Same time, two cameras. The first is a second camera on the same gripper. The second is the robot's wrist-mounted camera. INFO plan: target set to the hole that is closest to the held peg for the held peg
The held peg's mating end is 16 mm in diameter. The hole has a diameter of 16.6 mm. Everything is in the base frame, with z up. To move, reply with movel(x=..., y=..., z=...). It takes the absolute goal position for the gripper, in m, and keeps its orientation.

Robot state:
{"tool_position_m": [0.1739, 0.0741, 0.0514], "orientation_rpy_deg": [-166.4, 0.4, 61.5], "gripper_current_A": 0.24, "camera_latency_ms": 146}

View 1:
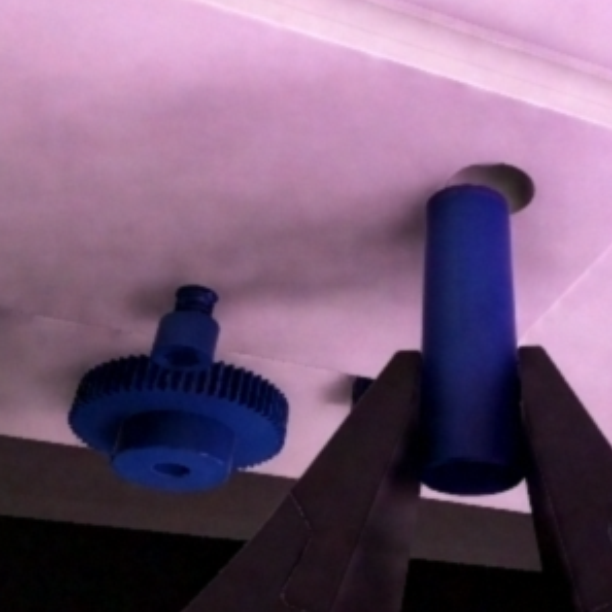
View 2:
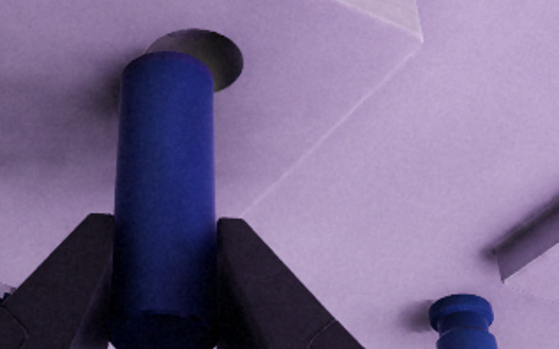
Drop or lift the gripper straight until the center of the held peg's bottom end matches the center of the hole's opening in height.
movel(x=0.1739, y=0.0741, z=0.0504)
